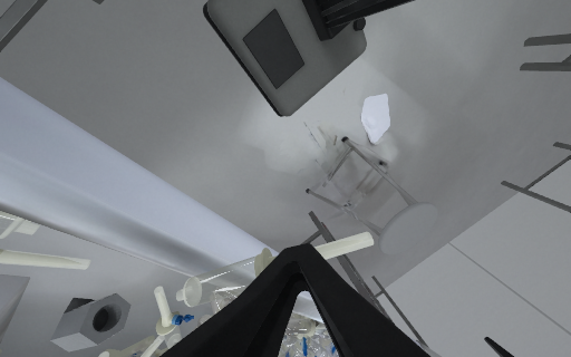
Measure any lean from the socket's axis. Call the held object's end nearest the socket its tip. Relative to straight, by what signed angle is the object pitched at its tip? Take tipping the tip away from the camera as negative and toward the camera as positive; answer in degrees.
+14°

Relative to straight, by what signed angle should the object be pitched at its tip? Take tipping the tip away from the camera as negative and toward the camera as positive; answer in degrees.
-14°

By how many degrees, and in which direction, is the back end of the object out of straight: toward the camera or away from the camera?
14°, away from the camera

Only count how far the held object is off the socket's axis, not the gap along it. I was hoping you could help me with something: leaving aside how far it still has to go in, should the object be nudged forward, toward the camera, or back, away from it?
back

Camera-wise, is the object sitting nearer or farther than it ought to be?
nearer
